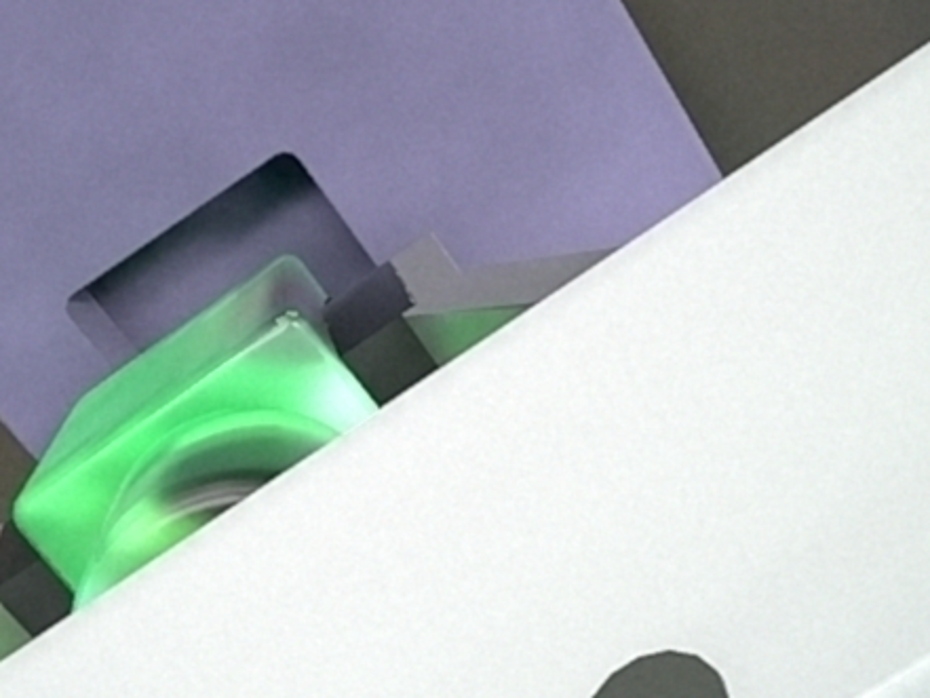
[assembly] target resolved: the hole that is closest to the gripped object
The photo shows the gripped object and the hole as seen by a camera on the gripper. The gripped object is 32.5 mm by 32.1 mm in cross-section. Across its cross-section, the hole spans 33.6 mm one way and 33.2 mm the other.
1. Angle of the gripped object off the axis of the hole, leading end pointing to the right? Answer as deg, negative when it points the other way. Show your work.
Leading end at (262, 431)
10 mm back along its center line: (260, 458)
If it were straight, that would be at (266, 472)
The difference has a component of 4.1 px to the left
At about 9.05 px/mm, that's 4.1 / 9.05 = 0.5 mm
Its rear end leans asin(0.5 / 10) = 3° that way, so its leading end points to the right
Answer: +3

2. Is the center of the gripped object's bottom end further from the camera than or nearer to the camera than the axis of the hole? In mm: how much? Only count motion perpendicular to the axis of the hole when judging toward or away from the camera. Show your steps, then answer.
Leading end at (262, 431), hole at (255, 331)
Gap along the axis ≈ 5.9 mm
Pushed straight in, it lands at (259, 409)
Its miss has a component of 77.7 px further from the camera
Scale that way ≈ 7.48 px/mm
Offset = 77.7 / 7.48 = 10.4 mm
Answer: 10.4 mm further

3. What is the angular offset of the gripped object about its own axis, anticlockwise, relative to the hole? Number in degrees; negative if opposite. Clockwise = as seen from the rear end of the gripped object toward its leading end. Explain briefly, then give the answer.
Across its leading end, its midline runs from (155, 508) to (371, 352)
Matched to the hole, that would run from (153, 506) to (372, 355)
So it's rolled about 1° anticlockwise
Answer: +1

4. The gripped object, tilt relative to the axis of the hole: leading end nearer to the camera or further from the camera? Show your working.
Leading end at (262, 431)
10 mm back along its center line: (260, 458)
If it were straight, that would be at (266, 472)
The difference has a component of 13.8 px nearer to the camera
At about 8.0 px/mm, that's 13.8 / 8.0 = 1.7 mm
Its rear end leans asin(1.7 / 10) = 10° that way, so its leading end points further from the camera
Answer: further
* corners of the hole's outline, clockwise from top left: (58, 304), (288, 142), (443, 358), (225, 501)
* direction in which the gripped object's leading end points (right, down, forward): [-0.02, -0.18, 0.98]
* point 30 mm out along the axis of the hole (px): (267, 449)
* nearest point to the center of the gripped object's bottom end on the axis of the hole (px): (257, 351)
